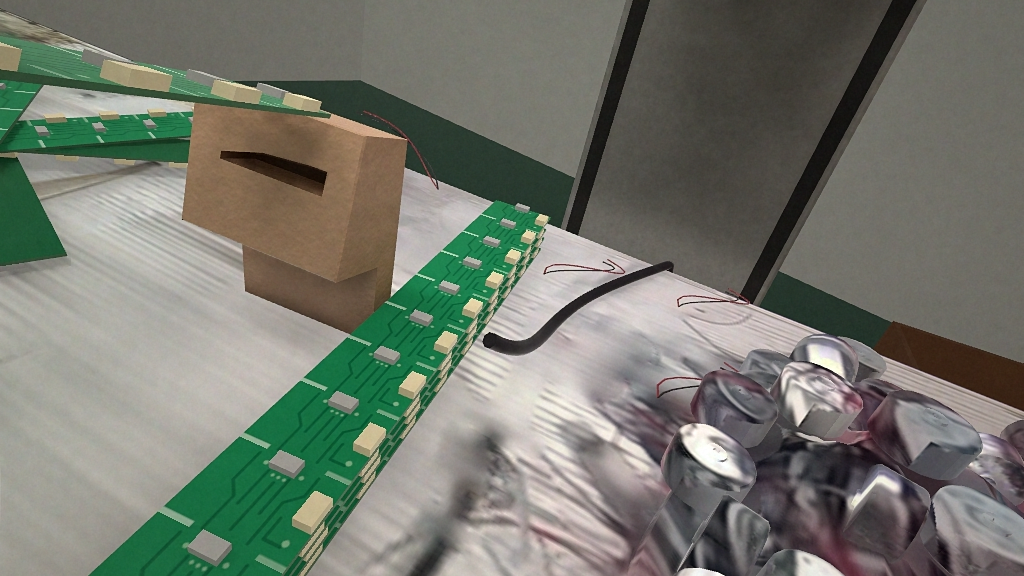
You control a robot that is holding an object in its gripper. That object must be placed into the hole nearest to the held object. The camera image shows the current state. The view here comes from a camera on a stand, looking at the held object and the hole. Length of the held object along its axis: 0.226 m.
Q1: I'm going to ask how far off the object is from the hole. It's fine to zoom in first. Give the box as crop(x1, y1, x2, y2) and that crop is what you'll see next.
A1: crop(0, 0, 560, 560)
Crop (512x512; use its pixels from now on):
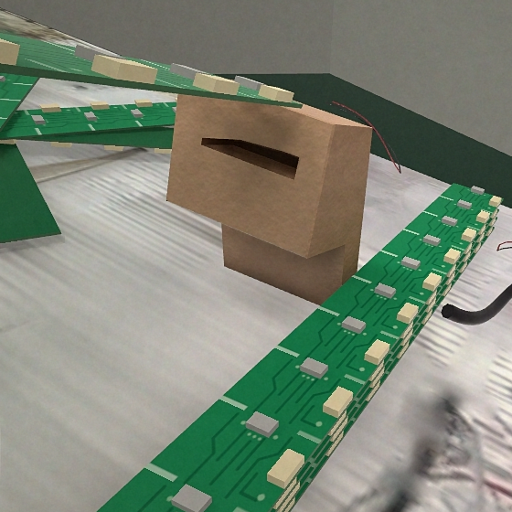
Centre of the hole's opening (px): x=248, y=150
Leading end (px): x=254, y=86
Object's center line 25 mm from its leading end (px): x=188, y=74
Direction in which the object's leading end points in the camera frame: [0.18, -0.24, 0.95]
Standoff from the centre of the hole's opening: 3.7 mm
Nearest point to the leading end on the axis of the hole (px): x=240, y=150
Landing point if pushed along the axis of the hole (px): x=262, y=88
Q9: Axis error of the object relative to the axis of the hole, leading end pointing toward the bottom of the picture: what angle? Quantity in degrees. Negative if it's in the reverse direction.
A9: -1
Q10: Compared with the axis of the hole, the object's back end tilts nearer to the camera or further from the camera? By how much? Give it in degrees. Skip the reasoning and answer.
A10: 5° nearer
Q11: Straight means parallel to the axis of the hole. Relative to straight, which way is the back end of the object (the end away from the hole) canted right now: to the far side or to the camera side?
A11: Camera side
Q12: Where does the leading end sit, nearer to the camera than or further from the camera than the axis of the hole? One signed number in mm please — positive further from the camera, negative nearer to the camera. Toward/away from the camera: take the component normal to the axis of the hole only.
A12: -5.5
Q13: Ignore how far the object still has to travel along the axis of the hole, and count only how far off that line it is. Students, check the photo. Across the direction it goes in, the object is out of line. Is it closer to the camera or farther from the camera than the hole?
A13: Closer
